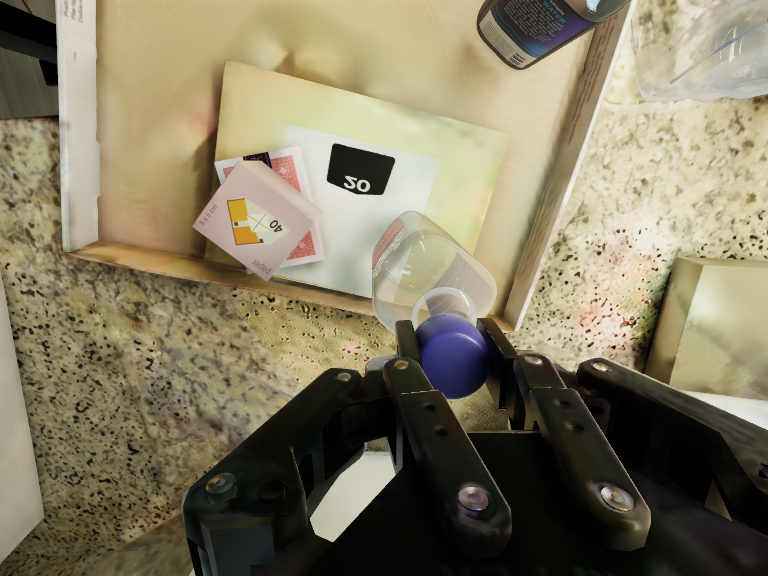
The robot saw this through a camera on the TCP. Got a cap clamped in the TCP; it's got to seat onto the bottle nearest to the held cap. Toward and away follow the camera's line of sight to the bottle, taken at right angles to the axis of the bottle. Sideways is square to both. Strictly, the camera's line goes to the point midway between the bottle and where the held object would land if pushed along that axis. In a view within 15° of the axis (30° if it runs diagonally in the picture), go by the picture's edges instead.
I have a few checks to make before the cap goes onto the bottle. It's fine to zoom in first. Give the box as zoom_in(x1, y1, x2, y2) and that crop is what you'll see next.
zoom_in(360, 270, 500, 410)
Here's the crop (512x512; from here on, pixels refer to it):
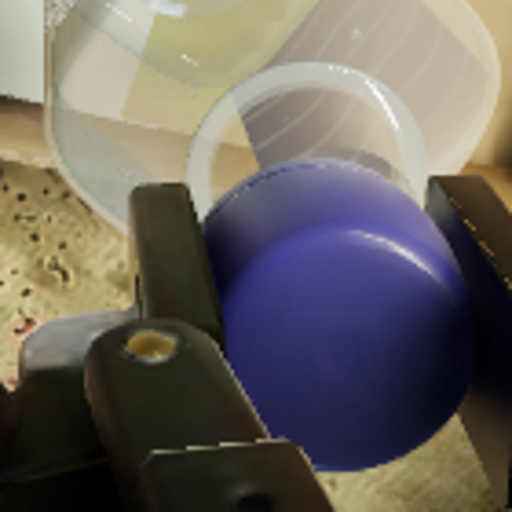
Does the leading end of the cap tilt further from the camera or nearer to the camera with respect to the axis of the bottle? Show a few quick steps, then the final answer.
Leading end at [308, 271]
20 mm back along its center line: [340, 350]
If it were straight, that would be at [342, 357]
The difference has a component of 7.2 px nearer to the camera
At about 8.46 px/mm, that's 7.2 / 8.46 = 0.9 mm
Its tail end leans asin(0.9 / 20) = 3° that way, so its leading end points further from the camera
Answer: Further
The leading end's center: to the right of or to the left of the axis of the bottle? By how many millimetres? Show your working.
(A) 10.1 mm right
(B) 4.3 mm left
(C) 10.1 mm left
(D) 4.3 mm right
Leading end at [308, 271], bottle at [331, 233]
Gap along the axis ≈ 11.2 mm
Pushed straight on, it lands at [293, 231]
Its miss has a component of 34.7 px to the left
Scale that way ≈ 8.03 px/mm
Offset = 34.7 / 8.03 = 4.3 mm
Answer: B
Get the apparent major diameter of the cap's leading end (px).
249
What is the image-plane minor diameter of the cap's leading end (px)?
226
